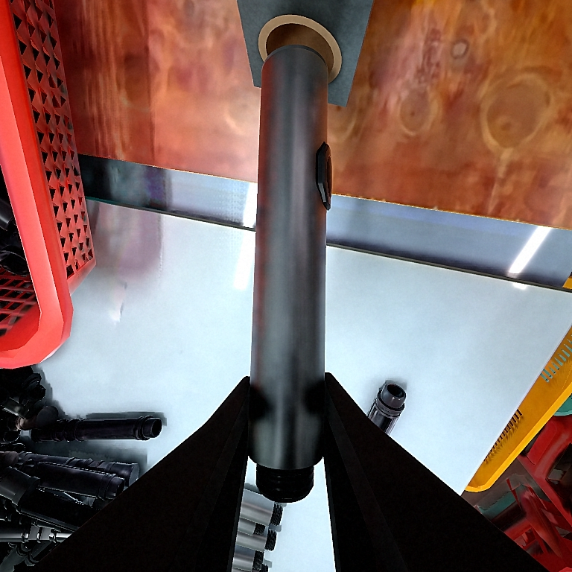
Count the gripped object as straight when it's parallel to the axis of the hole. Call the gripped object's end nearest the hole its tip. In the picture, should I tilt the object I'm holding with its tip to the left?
No

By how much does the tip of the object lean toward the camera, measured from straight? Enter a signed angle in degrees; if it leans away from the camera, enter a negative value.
-7°

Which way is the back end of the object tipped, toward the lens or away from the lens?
Toward the lens
